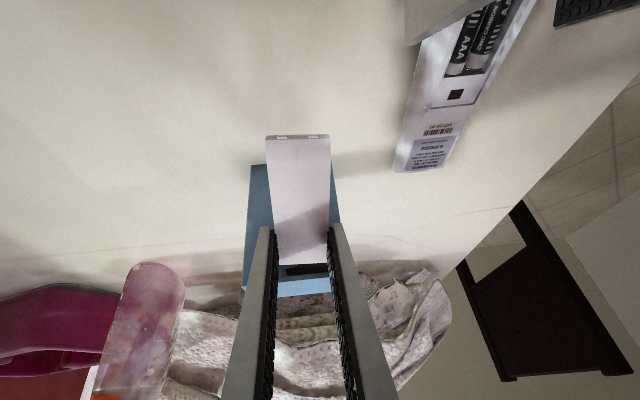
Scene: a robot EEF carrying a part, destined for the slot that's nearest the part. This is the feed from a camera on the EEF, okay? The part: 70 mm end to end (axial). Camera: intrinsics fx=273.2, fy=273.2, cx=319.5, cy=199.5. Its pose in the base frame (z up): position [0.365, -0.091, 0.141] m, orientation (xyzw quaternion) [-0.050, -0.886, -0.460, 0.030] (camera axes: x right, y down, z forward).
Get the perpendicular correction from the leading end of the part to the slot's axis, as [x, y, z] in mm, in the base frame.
[-2.8, 0.0, 0.2]

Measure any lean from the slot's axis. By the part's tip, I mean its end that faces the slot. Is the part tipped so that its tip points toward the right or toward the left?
Its tip points toward the left.

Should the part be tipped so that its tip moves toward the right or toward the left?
Its tip should move toward the right.

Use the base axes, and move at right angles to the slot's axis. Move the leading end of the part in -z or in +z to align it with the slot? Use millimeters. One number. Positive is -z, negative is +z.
-0.2

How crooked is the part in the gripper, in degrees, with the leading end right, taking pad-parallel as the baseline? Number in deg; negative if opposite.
0

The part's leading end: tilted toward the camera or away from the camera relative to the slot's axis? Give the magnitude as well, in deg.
19° toward

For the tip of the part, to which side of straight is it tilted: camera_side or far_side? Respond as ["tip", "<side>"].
["tip", "camera_side"]

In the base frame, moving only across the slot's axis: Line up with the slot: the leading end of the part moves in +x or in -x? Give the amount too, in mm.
2.8 mm -x

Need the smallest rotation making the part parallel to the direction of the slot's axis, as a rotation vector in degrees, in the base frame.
[-20, 0, 6]

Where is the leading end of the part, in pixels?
(303, 262)

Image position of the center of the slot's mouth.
(309, 268)

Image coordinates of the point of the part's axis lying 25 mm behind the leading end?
(301, 226)

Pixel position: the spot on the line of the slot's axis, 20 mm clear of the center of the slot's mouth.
(306, 253)

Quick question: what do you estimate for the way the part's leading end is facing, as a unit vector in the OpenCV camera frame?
[-0.01, 0.82, 0.57]

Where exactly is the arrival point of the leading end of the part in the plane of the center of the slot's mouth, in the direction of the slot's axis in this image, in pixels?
(305, 268)

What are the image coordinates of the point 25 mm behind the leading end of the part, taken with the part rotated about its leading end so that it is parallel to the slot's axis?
(297, 241)
